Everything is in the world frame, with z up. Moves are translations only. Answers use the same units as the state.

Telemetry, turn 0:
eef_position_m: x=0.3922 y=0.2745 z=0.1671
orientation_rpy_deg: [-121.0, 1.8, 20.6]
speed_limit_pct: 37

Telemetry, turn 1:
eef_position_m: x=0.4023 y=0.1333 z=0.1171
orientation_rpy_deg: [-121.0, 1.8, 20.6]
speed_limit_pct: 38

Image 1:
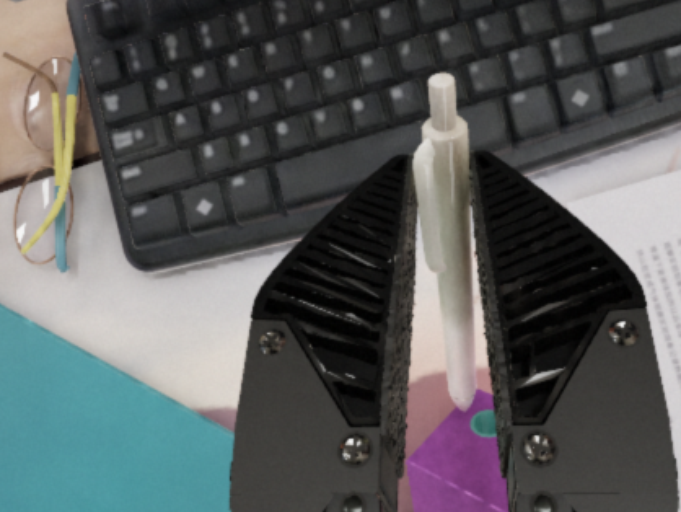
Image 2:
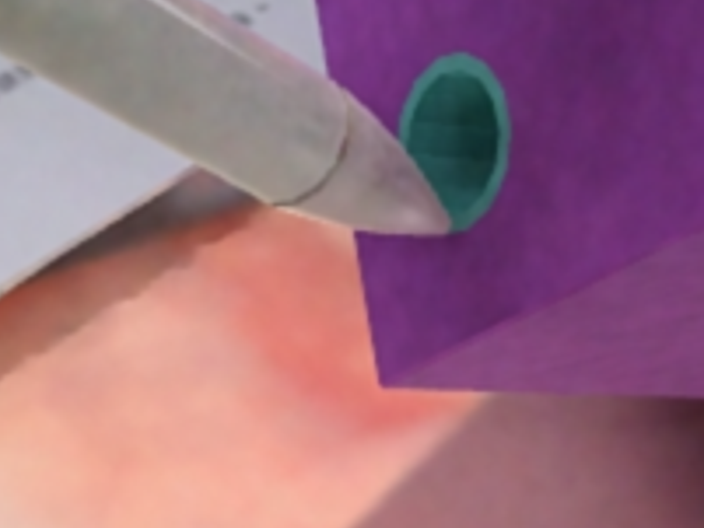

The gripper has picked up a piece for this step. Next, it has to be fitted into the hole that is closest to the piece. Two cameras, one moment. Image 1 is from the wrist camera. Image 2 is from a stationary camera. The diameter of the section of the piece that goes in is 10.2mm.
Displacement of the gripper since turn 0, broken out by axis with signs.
x=0.0101 y=-0.1412 z=-0.0500
